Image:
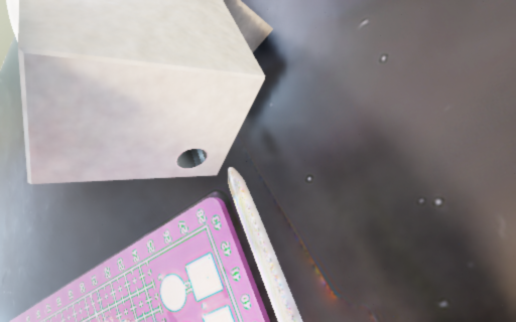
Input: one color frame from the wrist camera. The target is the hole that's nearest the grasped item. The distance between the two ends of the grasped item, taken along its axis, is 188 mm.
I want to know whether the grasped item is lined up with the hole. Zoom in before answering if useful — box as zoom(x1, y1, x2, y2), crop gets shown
zoom(110, 90, 310, 290)
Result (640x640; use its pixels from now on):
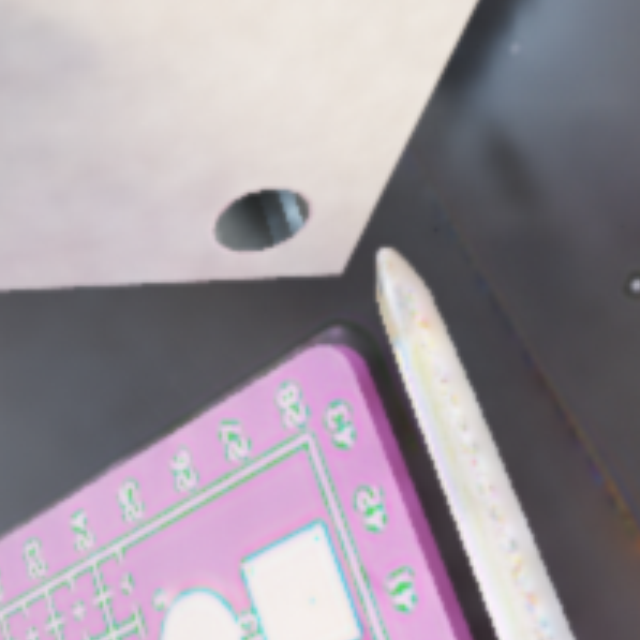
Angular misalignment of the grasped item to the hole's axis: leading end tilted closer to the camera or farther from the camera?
closer
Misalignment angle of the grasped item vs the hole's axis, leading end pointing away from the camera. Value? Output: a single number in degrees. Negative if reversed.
-10
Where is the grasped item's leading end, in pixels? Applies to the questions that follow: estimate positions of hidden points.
(384, 248)
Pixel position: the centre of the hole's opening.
(261, 221)
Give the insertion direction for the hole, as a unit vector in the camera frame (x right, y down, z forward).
[-0.35, -0.77, 0.54]
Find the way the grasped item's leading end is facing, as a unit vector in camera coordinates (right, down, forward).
[-0.35, -0.85, 0.39]
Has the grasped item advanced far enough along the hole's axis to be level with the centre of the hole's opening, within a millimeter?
no
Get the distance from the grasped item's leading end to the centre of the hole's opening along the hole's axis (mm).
6.7
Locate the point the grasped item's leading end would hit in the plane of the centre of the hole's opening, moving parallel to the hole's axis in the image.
(357, 180)
